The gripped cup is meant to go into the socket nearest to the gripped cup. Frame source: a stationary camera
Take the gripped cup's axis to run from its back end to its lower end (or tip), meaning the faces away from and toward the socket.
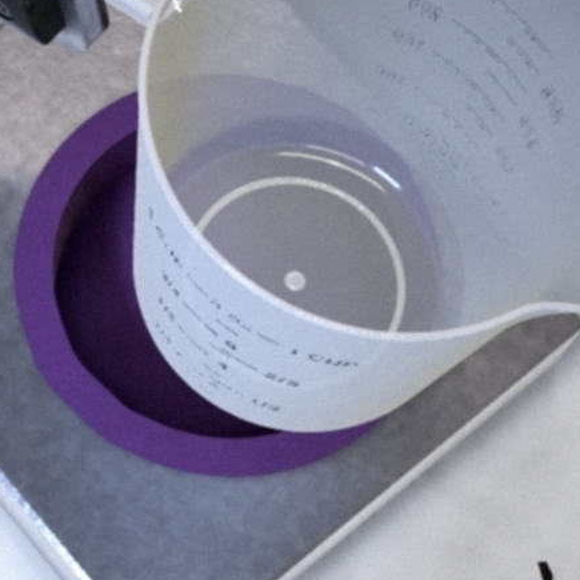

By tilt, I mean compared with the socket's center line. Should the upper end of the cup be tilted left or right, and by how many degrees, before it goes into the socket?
Left, 4 degrees

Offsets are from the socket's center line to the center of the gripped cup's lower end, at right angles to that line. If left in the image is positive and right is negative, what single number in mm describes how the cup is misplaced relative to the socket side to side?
-14.0 mm

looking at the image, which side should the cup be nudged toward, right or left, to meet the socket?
left

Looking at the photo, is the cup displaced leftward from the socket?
No

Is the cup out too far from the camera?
No

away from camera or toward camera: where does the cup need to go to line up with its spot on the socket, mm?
away from camera, 1.4 mm
